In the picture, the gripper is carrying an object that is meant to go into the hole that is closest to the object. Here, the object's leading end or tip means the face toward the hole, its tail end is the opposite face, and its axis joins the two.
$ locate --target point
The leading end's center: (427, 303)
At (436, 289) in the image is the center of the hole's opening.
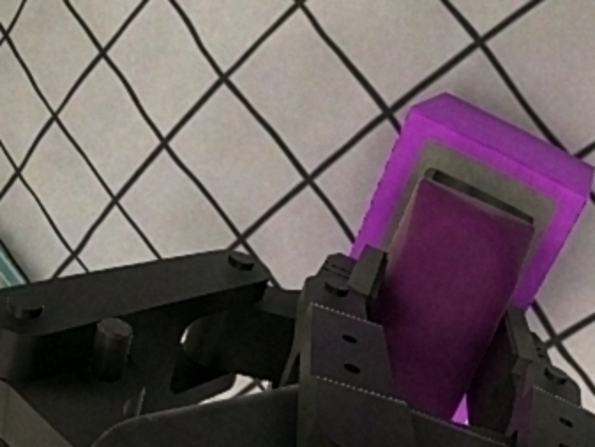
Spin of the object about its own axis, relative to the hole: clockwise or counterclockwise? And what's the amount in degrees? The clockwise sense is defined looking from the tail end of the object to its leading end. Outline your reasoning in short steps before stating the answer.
Across its leading end, its midline runs from (374, 281) to (479, 324)
Matched to the hole, that would run from (374, 280) to (479, 325)
So it's rolled about 1° counterclockwise
Final answer: 1° counterclockwise
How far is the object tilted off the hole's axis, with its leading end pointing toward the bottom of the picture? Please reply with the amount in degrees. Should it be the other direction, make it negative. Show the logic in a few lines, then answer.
Leading end at (427, 303)
30 mm back along its center line: (429, 335)
If it were straight, that would be at (394, 353)
The difference has a component of 17.9 px toward the top of the picture
At about 3.89 px/mm, that's 17.9 / 3.89 = 4.6 mm
Its tail end leans asin(4.6 / 30) = 9° that way, so its leading end points toward the bottom of the picture
Final answer: 9
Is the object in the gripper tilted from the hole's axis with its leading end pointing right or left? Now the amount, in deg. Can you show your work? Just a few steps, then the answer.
Leading end at (427, 303)
30 mm back along its center line: (429, 335)
If it were straight, that would be at (394, 353)
The difference has a component of 34.8 px right
At about 4.17 px/mm, that's 34.8 / 4.17 = 8.3 mm
Its tail end leans asin(8.3 / 30) = 16° that way, so its leading end points left
Final answer: 16° left
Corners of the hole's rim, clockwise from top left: (428, 164), (538, 219), (444, 399), (349, 350)
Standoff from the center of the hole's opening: 11.9 mm
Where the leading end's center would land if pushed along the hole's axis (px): (438, 287)
